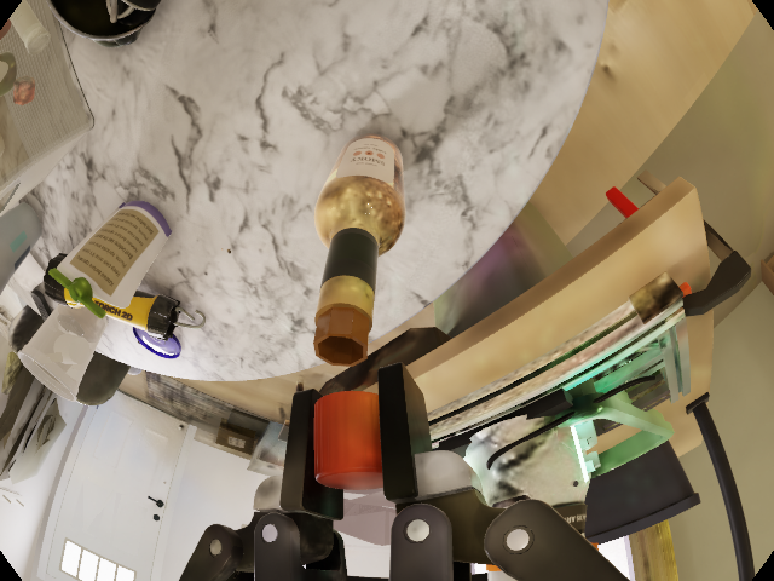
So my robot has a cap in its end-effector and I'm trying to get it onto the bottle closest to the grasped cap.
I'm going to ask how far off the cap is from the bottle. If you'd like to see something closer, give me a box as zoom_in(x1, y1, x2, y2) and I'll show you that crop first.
zoom_in(200, 260, 460, 520)
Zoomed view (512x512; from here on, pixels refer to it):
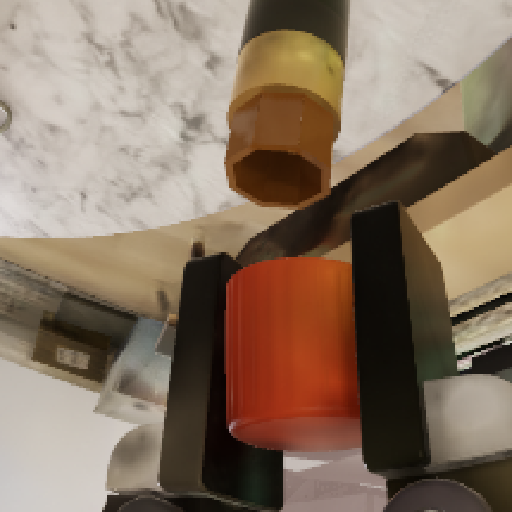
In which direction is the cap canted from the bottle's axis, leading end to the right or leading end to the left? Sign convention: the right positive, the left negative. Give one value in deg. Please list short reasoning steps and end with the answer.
Leading end at (307,294)
20 mm back along its center line: (307,425)
If it were straight, that would be at (298,425)
The difference has a component of 8.6 px to the right
At about 7.72 px/mm, that's 8.6 / 7.72 = 1.1 mm
Its rear end leans asin(1.1 / 20) = 3° that way, so its leading end points to the left
=> -3
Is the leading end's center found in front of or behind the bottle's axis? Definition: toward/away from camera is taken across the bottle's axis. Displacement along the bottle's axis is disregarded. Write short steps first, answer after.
Leading end at (307,294), bottle at (278,178)
Gap along the axis ≈ 21.5 mm
Pushed straight on, it lands at (315,177)
Its miss has a component of 5.3 px toward the viewer
Scale that way ≈ 3.58 px/mm
Offset = 5.3 / 3.58 = 1.5 mm
=> In front
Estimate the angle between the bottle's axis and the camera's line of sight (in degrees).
54
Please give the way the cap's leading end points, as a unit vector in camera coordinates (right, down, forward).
[-0.05, -0.67, 0.74]
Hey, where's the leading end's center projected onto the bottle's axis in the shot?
(265,294)
